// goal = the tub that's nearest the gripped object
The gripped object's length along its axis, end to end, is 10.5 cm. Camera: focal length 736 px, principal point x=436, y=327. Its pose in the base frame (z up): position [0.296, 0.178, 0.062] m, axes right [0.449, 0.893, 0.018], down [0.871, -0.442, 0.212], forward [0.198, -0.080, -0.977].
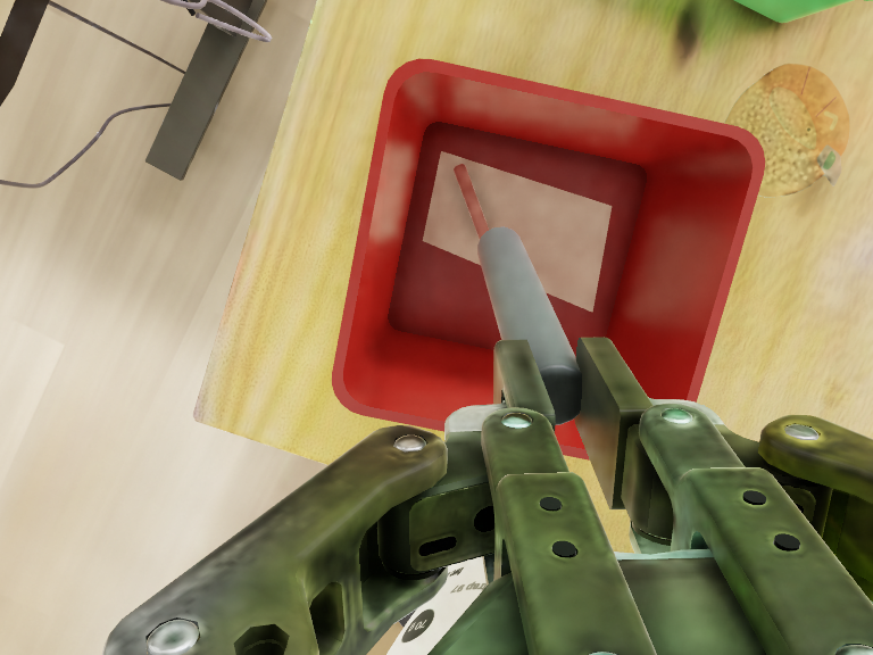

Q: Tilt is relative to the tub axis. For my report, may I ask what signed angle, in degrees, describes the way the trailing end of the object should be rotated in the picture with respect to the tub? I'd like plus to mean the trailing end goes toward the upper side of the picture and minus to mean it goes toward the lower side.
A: +13°
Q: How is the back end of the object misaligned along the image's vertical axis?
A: Tilted down
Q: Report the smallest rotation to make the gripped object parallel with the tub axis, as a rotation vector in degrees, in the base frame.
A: [-4, -12, 0]
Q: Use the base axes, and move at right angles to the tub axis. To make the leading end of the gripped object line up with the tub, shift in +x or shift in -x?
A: +x
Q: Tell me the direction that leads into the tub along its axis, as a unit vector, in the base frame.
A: [0.00, 0.00, -1.00]
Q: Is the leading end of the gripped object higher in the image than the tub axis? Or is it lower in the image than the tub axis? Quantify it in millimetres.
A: higher, 11.3 mm
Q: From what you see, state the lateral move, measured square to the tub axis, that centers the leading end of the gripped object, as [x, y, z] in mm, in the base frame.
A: [17.3, 9.2, 0.0]
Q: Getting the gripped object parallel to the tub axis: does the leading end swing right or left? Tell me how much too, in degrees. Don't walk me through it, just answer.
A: right, 1°
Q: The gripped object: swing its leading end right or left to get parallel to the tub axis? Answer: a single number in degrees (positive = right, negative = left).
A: 1
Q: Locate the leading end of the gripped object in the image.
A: x=499, y=246
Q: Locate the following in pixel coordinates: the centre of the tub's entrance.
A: x=541, y=276
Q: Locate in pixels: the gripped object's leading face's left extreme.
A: x=476, y=247
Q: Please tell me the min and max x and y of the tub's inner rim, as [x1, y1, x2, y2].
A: [337, 64, 758, 463]
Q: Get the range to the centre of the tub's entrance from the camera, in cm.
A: 27.1 cm
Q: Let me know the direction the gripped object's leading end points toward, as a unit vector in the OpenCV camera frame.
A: [-0.04, -0.42, 0.91]
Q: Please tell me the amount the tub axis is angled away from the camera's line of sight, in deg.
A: 12°
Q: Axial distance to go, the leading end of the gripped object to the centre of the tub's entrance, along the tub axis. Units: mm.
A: Can't tell exactly from nearly end-on: about 0 to 11 mm. A look from the side would help.
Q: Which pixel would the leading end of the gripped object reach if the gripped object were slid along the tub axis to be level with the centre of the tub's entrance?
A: x=497, y=245
